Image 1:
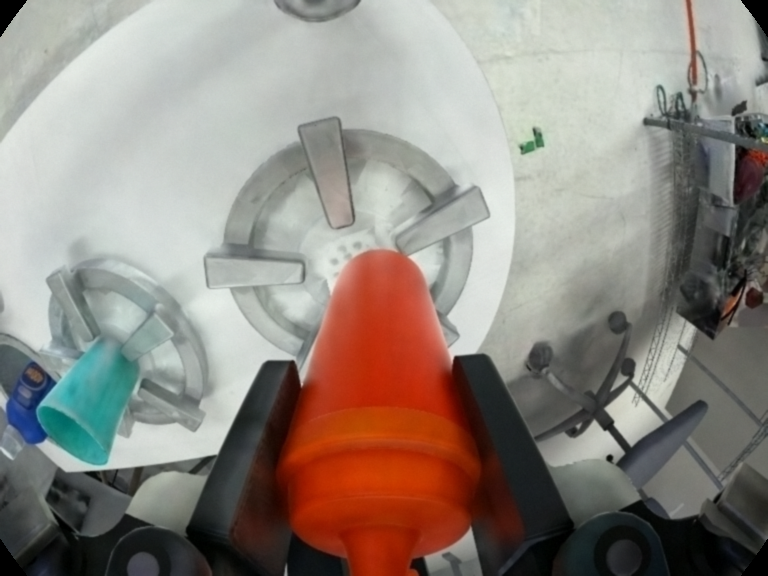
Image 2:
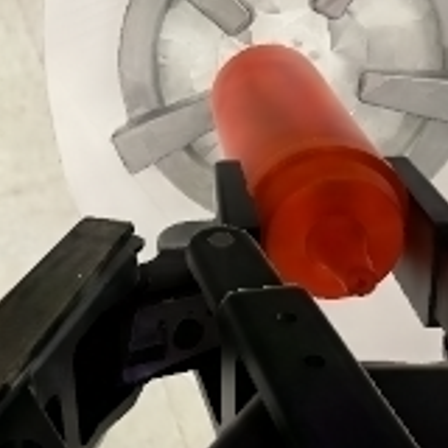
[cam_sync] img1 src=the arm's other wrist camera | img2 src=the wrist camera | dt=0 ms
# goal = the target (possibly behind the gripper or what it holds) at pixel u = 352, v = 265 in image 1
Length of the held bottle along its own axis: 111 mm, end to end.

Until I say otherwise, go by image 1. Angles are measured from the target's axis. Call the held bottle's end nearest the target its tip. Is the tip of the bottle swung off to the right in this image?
Yes.
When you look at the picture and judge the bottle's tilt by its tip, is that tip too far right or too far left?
The tip is too far right.
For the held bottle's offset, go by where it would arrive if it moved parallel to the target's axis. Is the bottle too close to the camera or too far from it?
Too close
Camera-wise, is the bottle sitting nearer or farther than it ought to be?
nearer
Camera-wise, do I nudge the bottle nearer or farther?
farther
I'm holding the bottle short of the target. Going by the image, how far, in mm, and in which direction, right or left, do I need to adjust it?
8.3 mm, left
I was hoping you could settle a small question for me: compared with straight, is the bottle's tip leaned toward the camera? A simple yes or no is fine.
No
